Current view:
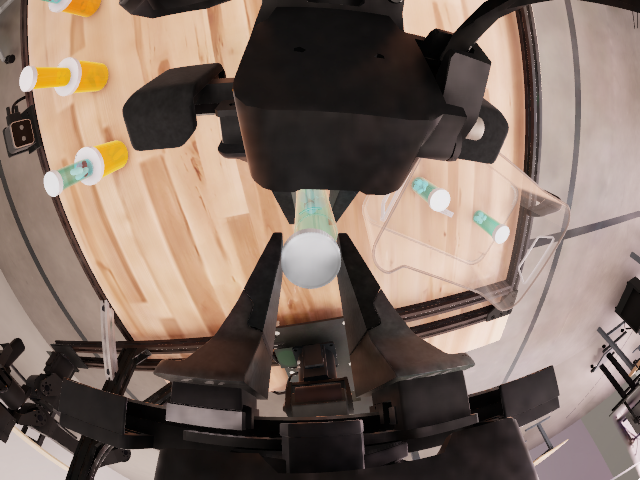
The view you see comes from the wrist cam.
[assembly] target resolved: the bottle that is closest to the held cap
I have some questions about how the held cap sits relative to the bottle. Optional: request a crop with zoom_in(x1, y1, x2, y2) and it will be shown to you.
zoom_in(240, 170, 360, 290)
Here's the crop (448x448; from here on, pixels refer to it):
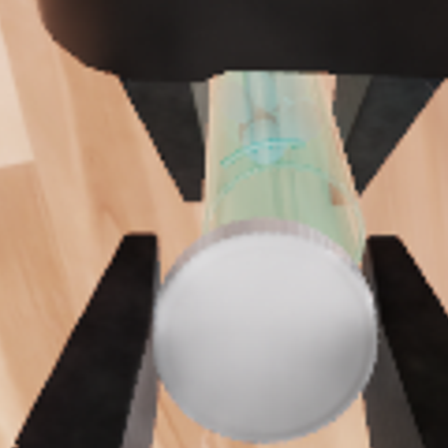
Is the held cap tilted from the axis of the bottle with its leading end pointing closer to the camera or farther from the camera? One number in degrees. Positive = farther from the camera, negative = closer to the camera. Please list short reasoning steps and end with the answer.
If it were straight, the held cap would be seen about 30° from end-on
It's seen about 20° from end-on
Its back end leans 30 - 20 = 10° closer to the camera, so its leading end points farther from the camera
Final answer: 10
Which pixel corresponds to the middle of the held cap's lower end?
(263, 323)
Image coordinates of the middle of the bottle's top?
(283, 239)
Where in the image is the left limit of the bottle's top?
(201, 249)
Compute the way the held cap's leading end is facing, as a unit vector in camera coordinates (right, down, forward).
[-0.06, -0.29, 0.96]
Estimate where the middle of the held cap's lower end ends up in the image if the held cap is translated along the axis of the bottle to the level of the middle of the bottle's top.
(256, 241)
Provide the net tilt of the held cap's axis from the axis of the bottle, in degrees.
10 deg
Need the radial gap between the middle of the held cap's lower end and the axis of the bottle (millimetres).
3.7 mm
